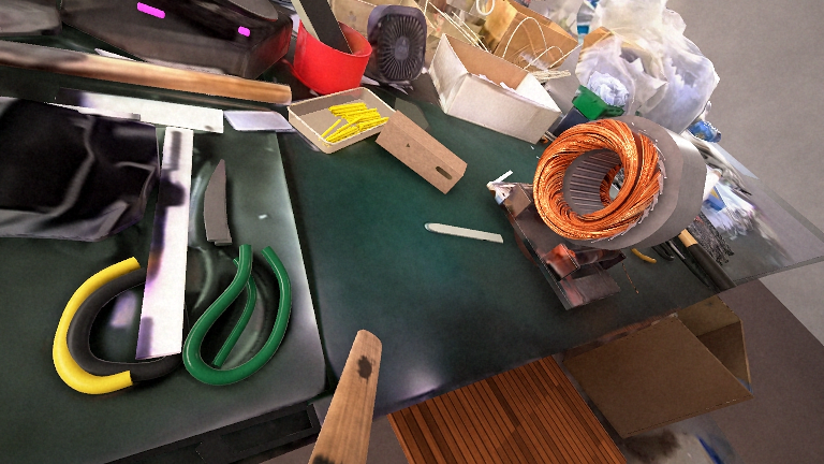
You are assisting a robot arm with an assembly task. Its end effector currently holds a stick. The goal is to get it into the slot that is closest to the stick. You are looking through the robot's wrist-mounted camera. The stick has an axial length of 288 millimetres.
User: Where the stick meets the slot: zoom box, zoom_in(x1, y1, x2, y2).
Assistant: zoom_in(190, 90, 560, 460)
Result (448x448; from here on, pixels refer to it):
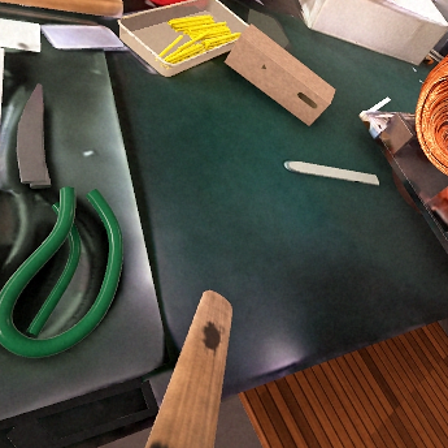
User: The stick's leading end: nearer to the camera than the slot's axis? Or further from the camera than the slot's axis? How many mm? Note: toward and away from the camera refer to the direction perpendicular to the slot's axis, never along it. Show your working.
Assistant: Leading end at [219, 295], slot at [307, 100]
Gap along the axis ≈ 239.0 mm
Pushed straight in, it lands at [306, 109]
Its miss has a component of 9.2 px further from the camera
Scale that way ≈ 0.79 px/mm
Offset = 9.2 / 0.79 = 11.6 mm
Answer: 11.6 mm further
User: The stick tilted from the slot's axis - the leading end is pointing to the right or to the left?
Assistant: Left
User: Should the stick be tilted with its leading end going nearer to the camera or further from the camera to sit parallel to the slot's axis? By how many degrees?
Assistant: 28° nearer
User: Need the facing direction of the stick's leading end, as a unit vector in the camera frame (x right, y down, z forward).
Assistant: [0.03, -0.28, 0.96]
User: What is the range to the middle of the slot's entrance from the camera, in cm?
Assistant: 42.3 cm
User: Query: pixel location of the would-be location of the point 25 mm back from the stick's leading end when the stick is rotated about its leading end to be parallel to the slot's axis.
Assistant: [203, 331]
